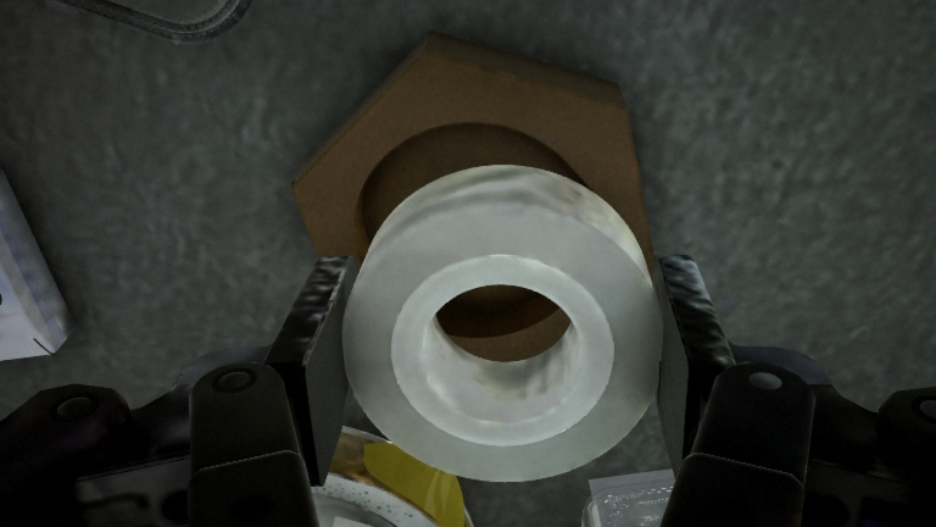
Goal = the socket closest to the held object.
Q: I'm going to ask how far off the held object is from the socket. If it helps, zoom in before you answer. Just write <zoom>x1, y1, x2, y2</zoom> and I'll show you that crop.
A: <zoom>340, 0, 830, 490</zoom>
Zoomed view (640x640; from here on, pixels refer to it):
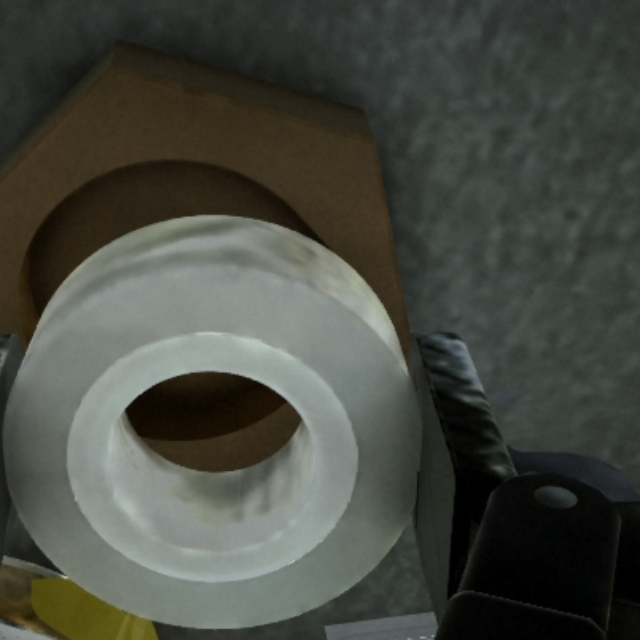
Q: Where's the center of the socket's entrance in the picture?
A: [180, 309]
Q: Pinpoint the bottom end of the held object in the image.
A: [221, 392]
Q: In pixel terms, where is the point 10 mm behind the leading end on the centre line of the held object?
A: [220, 426]
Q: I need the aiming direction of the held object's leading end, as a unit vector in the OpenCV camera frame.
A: [0.06, -0.42, 0.90]
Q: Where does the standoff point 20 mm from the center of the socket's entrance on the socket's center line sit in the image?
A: [175, 366]
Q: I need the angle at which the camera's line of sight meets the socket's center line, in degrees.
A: 26
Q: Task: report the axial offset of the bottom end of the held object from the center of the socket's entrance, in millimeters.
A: 34.5
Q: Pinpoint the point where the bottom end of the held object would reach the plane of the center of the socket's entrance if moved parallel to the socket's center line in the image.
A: [222, 288]
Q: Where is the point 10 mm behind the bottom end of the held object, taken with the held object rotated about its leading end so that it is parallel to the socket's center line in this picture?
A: [221, 430]
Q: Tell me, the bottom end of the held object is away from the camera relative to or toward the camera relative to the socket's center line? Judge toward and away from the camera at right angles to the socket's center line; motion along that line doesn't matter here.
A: toward
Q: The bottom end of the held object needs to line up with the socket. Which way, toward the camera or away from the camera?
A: away
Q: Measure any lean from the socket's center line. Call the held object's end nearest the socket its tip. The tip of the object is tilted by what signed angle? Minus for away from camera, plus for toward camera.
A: -3°
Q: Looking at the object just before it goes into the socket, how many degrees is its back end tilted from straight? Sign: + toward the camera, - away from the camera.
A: +3°
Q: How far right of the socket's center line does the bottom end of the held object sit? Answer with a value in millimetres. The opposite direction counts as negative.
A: 7.0
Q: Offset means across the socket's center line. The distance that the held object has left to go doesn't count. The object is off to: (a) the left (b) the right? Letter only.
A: b
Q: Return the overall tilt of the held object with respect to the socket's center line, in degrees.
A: 3
